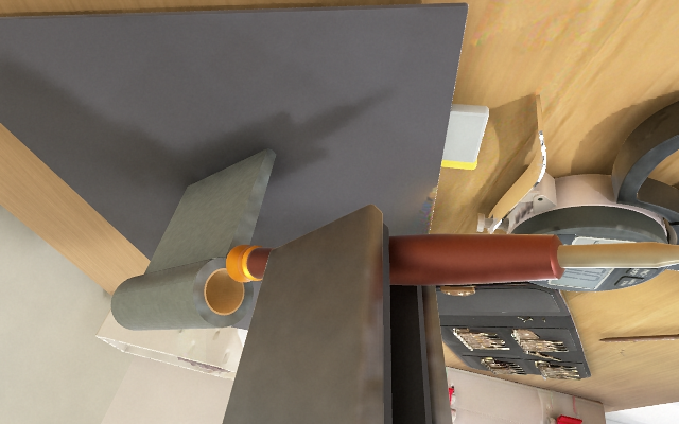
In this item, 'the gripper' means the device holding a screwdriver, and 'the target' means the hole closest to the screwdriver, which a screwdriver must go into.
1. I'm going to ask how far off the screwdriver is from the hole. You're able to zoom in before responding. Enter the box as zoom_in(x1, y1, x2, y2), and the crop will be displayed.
zoom_in(140, 190, 310, 360)
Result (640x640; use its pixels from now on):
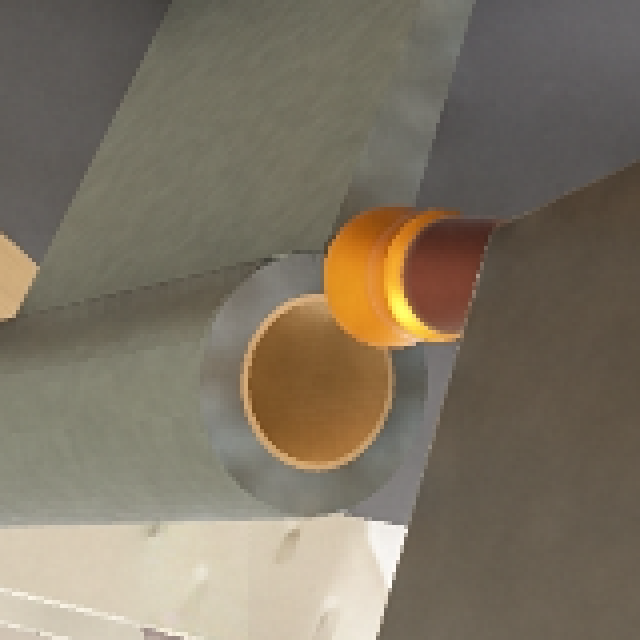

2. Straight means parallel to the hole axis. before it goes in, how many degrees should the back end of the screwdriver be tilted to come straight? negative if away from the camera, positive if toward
-6°

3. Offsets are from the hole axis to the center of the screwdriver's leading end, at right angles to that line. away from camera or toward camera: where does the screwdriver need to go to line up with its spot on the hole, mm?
toward camera, 3 mm

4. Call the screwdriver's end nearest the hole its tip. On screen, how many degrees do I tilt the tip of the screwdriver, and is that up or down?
6°, down

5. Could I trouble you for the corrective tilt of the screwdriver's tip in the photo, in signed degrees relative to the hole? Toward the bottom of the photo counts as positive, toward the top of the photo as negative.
+6°
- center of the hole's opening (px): [320, 381]
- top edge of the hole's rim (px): [310, 301]
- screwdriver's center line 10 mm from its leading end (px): [450, 275]
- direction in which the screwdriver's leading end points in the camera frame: [-0.70, 0.10, 0.70]
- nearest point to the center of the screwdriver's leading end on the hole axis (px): [366, 375]
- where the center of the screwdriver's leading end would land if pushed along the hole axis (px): [338, 285]
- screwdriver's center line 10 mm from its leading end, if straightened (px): [459, 261]
